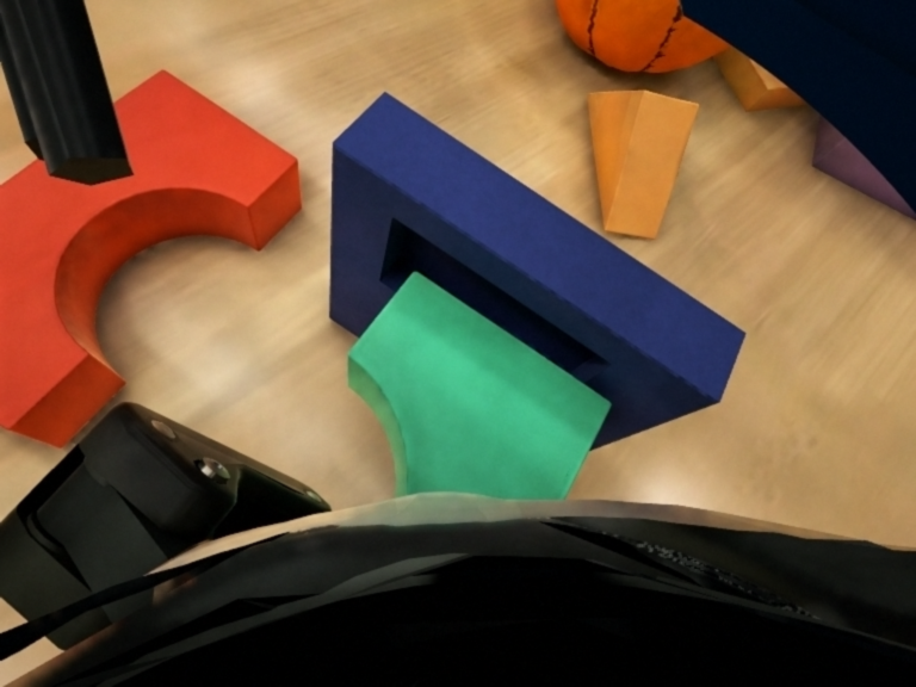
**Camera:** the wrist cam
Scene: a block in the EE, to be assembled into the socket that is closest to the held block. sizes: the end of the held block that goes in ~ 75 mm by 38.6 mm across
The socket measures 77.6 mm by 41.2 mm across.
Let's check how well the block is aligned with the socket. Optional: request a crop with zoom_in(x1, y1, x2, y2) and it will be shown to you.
zoom_in(130, 80, 590, 540)
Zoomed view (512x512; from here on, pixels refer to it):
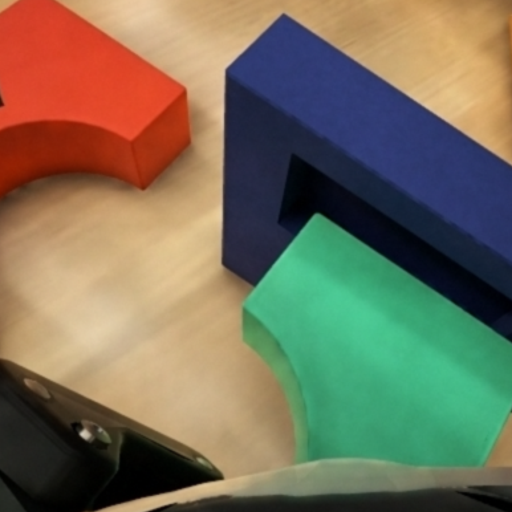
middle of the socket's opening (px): (392, 265)
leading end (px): (409, 303)
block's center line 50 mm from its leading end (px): (320, 441)
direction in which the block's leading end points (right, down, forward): [0.53, -0.76, 0.38]
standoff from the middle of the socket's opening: 1.7 mm
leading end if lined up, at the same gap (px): (390, 269)
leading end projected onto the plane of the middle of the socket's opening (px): (412, 299)
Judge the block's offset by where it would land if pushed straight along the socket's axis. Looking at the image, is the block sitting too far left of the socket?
No
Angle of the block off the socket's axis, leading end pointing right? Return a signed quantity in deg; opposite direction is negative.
0.5
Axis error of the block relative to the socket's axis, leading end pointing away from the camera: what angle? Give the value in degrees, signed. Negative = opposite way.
-2.6
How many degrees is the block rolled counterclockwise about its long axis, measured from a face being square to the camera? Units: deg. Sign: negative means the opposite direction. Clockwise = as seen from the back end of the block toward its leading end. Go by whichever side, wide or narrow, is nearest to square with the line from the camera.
-3.8
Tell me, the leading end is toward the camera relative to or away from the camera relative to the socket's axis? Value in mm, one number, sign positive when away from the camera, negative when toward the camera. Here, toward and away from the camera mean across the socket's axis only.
12.0
